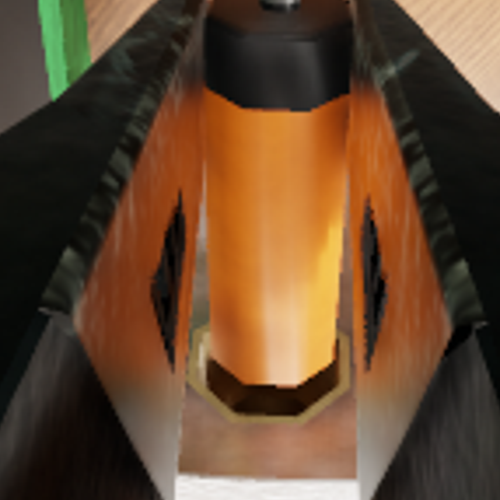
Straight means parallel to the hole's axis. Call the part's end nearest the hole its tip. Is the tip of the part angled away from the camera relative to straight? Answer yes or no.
no
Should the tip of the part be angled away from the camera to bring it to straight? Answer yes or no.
yes
